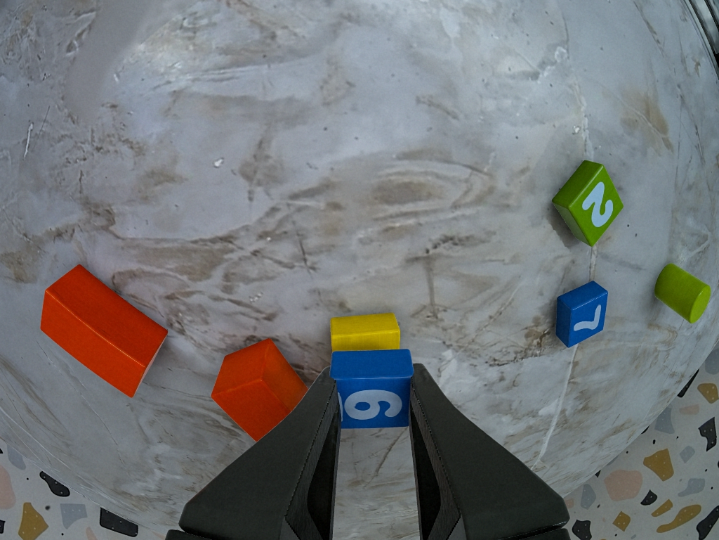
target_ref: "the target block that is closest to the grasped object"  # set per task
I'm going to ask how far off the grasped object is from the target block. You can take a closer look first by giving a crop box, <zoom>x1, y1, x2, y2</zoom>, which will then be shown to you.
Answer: <zoom>280, 280, 430, 430</zoom>
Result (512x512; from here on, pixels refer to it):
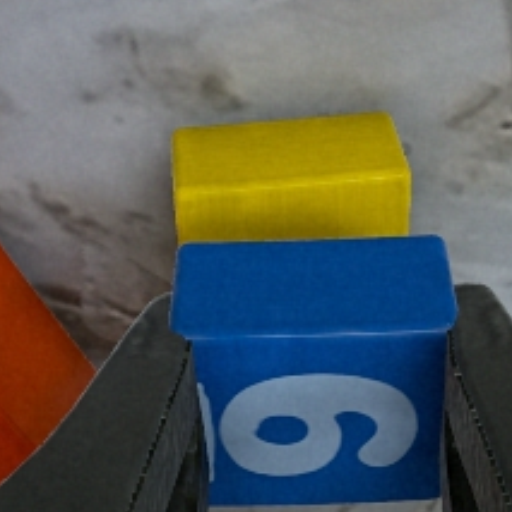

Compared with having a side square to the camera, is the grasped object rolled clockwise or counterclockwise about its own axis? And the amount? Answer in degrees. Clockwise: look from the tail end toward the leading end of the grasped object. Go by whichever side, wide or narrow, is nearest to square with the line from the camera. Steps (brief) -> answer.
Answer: Across its leading end, its midline runs from (187, 331) to (439, 323)
Square to the camera, that would run from (187, 332) to (439, 323)
So it's rolled about 0°
Answer: 0°

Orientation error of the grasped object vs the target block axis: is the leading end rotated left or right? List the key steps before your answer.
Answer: Leading end at (313, 329)
10 mm back along its center line: (315, 394)
If it were straight, that would be at (325, 393)
The difference has a component of 10.2 px left
At about 9.65 px/mm, that's 10.2 / 9.65 = 1.1 mm
Its tail end leans asin(1.1 / 10) = 6° that way, so its leading end points right
Answer: Right

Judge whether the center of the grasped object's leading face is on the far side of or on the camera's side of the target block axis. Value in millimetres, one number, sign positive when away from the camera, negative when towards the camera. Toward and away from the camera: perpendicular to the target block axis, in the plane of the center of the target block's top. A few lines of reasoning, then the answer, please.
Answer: Leading end at (313, 329), target block at (297, 274)
Gap along the axis ≈ 16.5 mm
Pushed straight on, it lands at (296, 238)
Its miss has a component of 36.1 px towards the camera
Scale that way ≈ 6.09 px/mm
Offset = 36.1 / 6.09 = 5.9 mm
Answer: -5.9

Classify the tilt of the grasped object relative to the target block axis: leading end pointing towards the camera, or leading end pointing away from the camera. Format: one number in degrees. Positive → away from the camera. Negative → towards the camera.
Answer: 0
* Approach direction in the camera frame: [-0.10, -0.41, 0.90]
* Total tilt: 6°
